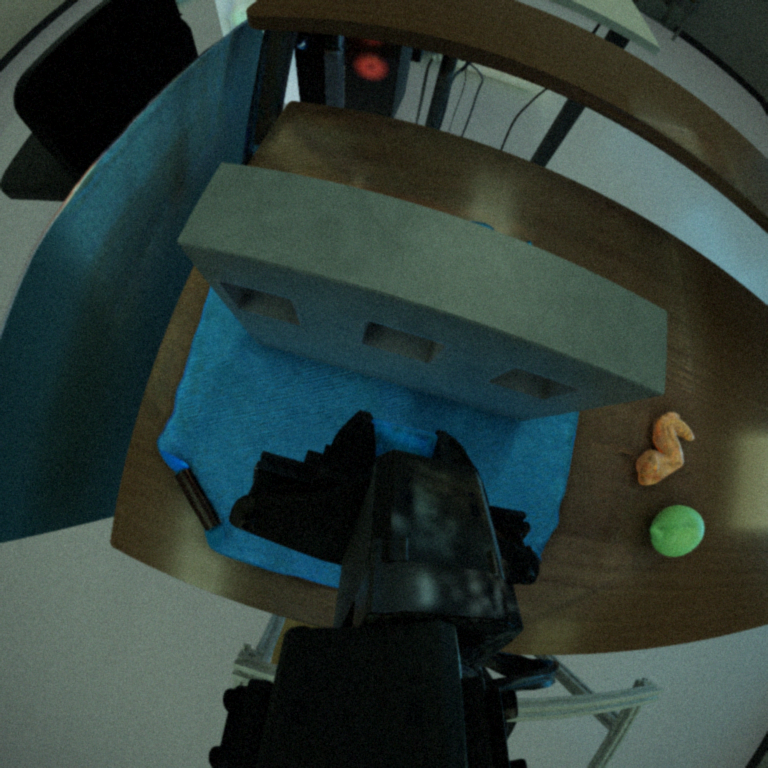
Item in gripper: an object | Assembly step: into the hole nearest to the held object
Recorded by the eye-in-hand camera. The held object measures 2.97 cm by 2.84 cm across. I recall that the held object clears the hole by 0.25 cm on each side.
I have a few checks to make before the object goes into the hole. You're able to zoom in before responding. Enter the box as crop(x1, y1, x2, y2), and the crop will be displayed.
crop(300, 300, 510, 510)
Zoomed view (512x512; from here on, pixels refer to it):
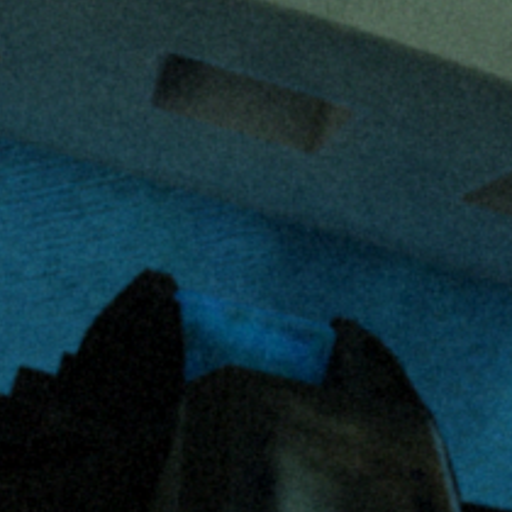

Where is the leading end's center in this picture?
(244, 303)

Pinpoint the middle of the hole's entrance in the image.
(244, 107)

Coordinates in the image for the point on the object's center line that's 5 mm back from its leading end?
(237, 330)

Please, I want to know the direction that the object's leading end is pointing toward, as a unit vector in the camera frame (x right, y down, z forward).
[0.26, -0.96, 0.08]

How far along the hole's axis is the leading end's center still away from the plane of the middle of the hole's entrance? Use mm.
33.1 mm

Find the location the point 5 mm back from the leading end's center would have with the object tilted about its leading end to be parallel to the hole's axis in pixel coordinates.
(237, 330)

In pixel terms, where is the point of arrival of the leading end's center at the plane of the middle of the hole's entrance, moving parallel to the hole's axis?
(291, 129)

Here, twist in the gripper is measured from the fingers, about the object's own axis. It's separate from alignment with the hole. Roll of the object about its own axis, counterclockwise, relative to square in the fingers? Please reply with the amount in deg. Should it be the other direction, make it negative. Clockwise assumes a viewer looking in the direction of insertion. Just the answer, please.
-1

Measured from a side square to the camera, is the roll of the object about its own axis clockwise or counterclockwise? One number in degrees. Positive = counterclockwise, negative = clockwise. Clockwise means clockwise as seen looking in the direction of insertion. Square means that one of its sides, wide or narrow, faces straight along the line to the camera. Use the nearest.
-10

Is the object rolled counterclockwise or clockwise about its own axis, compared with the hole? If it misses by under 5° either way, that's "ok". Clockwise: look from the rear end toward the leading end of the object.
ok

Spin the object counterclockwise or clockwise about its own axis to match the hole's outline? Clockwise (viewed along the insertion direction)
counterclockwise

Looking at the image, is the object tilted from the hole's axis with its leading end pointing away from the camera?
no

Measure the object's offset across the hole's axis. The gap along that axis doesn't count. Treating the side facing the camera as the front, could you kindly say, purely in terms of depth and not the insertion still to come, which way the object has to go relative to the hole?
Toward the front

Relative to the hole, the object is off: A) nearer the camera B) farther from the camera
B

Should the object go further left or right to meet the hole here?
left

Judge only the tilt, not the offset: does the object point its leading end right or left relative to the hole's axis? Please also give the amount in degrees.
left, 1°
